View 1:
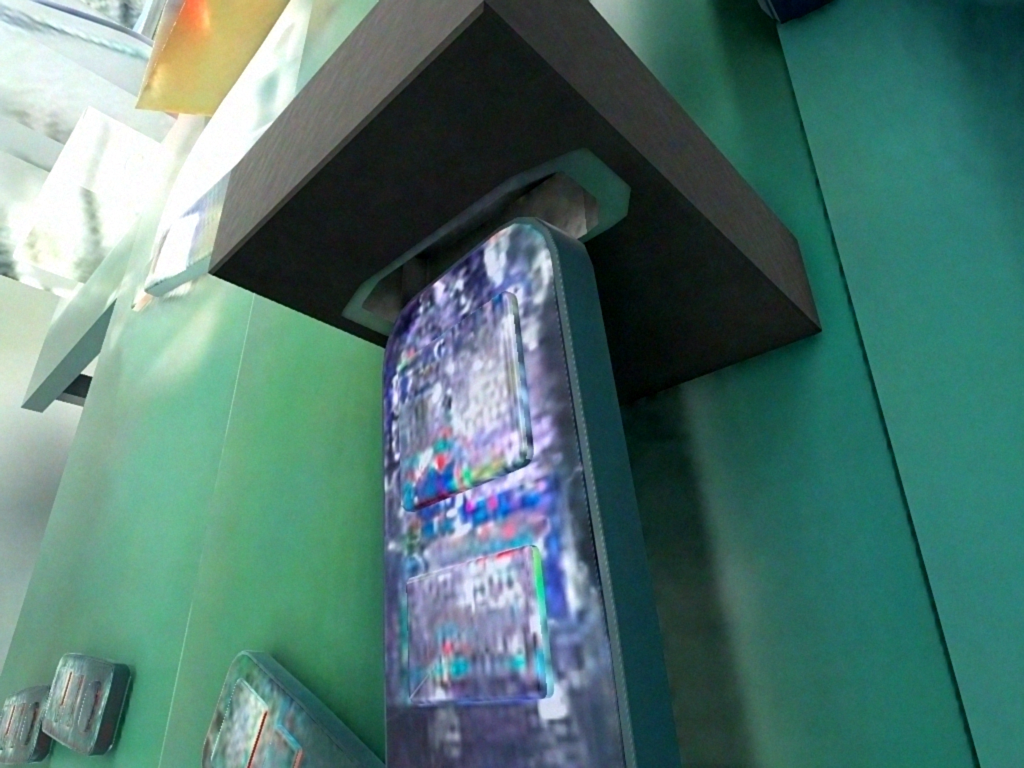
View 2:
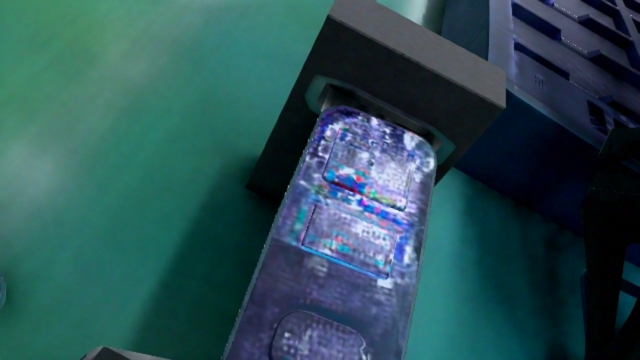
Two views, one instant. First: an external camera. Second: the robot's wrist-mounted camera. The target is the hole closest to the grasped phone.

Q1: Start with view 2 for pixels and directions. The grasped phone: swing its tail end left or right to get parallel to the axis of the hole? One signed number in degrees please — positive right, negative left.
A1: +1

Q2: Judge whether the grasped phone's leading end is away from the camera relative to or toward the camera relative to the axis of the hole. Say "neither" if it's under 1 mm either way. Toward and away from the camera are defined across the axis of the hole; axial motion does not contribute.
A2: neither

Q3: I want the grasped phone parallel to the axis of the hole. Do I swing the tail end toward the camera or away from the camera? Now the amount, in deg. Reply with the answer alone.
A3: Toward, 5°

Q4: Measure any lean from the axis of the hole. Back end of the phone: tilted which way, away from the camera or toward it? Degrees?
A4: Away from the camera, 5°

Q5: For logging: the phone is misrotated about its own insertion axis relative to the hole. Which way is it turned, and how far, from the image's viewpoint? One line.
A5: counterclockwise 6 degrees
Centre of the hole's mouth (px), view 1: (470, 262)
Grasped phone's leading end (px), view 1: (471, 271)
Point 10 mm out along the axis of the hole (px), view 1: (470, 311)
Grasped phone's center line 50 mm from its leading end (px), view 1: (495, 571)
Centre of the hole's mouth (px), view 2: (379, 122)
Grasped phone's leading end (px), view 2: (380, 127)
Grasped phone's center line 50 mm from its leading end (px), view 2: (350, 230)
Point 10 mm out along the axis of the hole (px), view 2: (374, 138)
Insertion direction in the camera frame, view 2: [0.24, -0.67, 0.70]
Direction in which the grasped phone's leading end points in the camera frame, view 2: [0.26, -0.73, 0.63]
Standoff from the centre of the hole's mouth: 3 mm
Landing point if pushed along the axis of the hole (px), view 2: (381, 123)
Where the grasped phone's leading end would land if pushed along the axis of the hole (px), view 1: (472, 259)

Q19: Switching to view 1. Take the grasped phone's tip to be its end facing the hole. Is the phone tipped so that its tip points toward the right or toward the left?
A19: Its tip points toward the left.

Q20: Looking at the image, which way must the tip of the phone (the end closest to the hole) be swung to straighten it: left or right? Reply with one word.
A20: right
